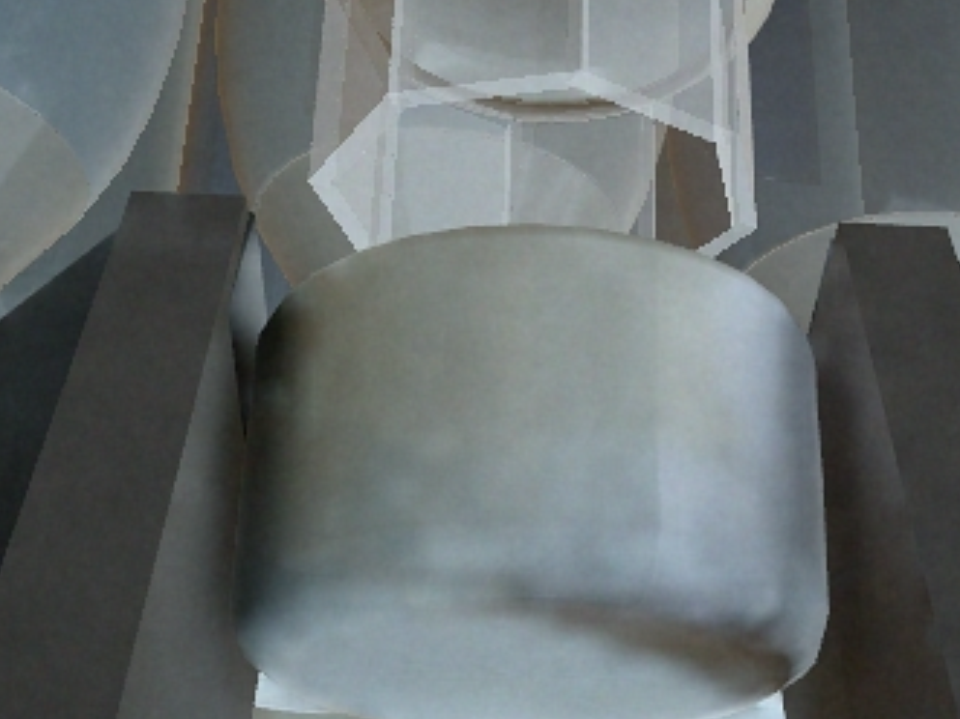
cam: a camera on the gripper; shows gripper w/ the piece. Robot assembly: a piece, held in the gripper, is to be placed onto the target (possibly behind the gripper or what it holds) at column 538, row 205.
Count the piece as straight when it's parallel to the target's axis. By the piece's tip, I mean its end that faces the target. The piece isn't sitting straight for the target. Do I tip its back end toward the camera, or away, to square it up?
Away

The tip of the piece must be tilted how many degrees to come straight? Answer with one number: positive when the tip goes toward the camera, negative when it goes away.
+3°

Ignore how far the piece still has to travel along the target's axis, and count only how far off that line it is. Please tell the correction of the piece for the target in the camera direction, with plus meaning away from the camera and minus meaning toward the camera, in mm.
-2.8 mm

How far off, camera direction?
2.8 mm too far from the camera.
